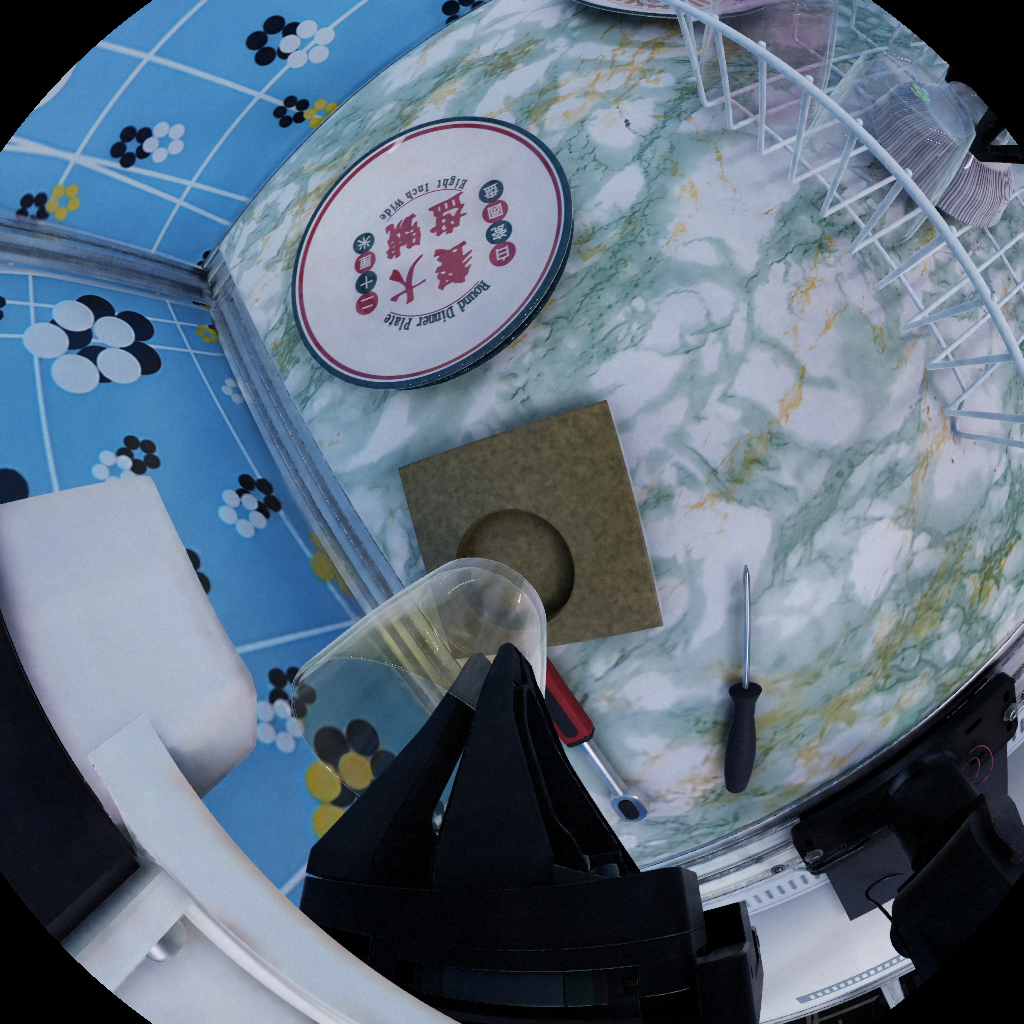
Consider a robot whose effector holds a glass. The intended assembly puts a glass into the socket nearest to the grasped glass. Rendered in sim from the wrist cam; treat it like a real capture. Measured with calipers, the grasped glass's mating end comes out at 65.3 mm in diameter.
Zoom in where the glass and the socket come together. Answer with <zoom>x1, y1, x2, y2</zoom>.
<zoom>260, 450, 580, 770</zoom>
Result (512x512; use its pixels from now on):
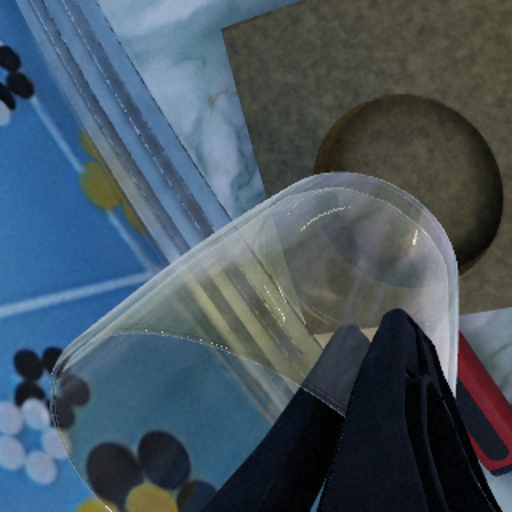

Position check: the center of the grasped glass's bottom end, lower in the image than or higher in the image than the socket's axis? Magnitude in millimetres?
Lower, 14.1 mm

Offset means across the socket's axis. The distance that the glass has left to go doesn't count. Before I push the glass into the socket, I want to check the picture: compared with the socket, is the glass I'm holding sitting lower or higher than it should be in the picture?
lower

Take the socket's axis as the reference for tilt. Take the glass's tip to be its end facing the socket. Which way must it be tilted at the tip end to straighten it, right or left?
right

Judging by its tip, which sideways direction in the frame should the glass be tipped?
Right

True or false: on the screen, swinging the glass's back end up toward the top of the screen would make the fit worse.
False

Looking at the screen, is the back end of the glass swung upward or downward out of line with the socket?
downward

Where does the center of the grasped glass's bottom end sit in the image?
(356, 263)

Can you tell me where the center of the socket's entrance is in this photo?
(403, 194)

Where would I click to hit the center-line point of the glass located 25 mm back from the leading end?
(330, 310)

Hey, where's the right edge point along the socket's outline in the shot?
(503, 201)

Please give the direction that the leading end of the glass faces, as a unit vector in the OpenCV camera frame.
[0.22, -0.30, 0.93]

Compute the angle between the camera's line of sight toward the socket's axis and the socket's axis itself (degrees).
23°

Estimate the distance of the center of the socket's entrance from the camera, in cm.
22.8 cm

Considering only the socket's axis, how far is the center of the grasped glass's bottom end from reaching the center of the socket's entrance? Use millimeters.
31.2 mm

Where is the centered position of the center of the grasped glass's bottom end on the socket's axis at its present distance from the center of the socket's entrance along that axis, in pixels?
(371, 219)

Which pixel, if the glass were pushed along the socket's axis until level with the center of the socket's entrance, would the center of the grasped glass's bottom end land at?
(390, 233)
